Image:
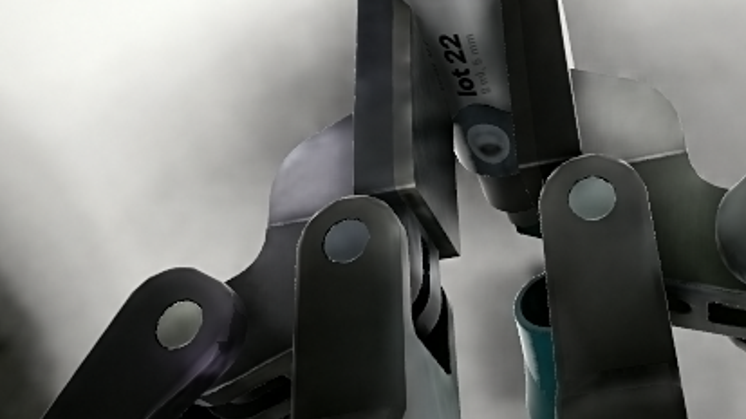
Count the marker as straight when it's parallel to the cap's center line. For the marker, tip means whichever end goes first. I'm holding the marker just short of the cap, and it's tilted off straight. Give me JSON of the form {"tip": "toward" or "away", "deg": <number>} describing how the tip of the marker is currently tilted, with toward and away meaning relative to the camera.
{"tip": "away", "deg": 12}
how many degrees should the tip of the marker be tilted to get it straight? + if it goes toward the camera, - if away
+12°
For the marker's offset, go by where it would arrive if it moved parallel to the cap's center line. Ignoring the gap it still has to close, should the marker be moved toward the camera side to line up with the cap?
Yes
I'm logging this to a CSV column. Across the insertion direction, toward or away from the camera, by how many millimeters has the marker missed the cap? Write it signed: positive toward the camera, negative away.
-2
